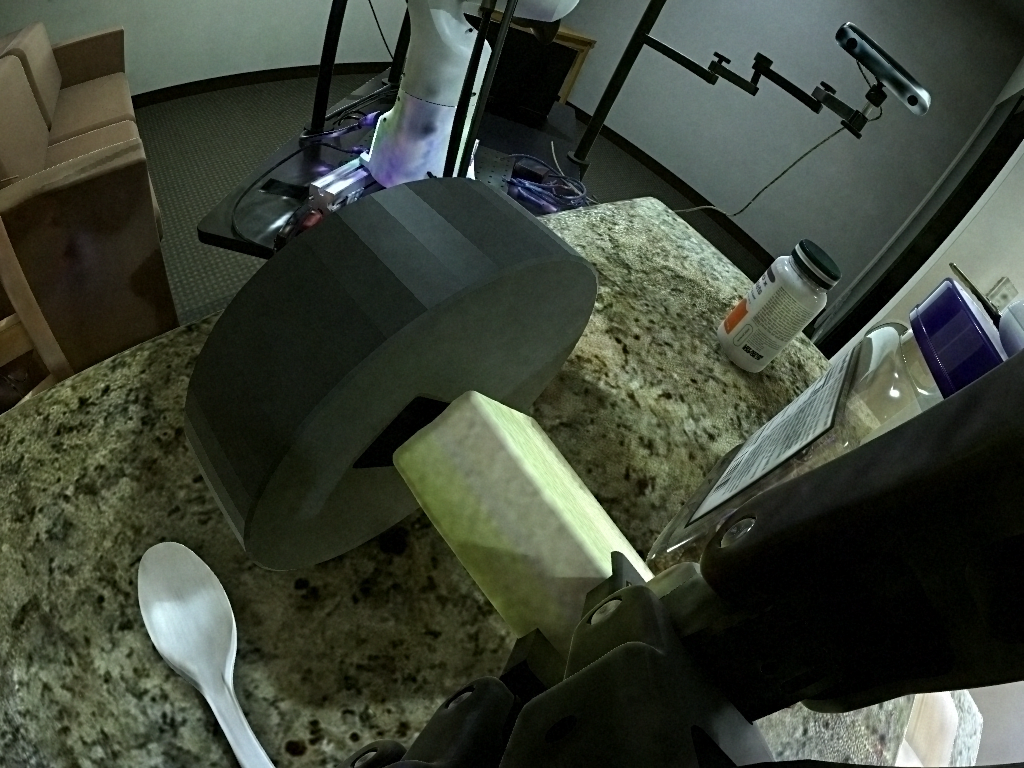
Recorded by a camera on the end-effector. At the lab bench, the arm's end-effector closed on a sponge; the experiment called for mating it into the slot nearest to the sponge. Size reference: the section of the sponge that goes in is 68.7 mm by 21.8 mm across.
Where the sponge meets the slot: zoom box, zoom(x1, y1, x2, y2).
zoom(280, 210, 660, 590)
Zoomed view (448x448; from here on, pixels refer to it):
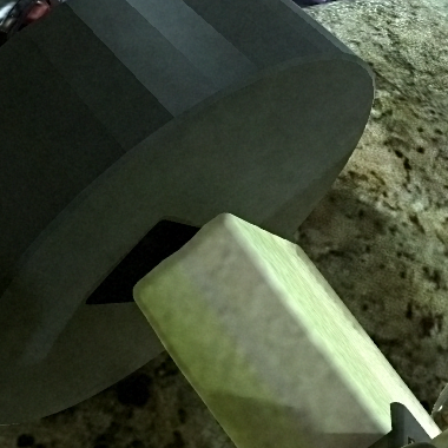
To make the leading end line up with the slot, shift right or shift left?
Left
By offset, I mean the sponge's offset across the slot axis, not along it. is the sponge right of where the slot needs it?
yes
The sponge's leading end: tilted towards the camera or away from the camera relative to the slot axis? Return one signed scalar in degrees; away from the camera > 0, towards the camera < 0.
-1
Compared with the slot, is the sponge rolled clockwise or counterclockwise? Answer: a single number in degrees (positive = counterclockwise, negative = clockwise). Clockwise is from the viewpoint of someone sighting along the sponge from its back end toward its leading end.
-2
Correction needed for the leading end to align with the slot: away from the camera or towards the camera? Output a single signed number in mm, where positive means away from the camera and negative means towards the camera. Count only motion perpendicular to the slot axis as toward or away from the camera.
7.6
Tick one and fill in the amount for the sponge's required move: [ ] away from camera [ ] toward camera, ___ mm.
Away from camera, 7.6 mm
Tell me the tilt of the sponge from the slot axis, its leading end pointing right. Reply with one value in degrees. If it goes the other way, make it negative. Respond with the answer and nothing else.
6
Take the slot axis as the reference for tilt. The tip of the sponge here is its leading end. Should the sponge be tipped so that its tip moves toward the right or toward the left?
Its tip should move toward the left.
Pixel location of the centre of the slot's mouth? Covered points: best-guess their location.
x=192, y=267
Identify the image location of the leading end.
x=231, y=259
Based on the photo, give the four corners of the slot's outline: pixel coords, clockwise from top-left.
x=161, y=218, x=262, y=242, x=210, y=295, x=80, y=305
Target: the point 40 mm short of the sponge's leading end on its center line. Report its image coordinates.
x=341, y=408
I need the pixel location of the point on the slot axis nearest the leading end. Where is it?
x=210, y=288
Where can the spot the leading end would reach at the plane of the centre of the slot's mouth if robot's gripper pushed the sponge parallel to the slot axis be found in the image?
x=211, y=237
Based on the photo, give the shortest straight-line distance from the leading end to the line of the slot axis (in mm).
11.0 mm
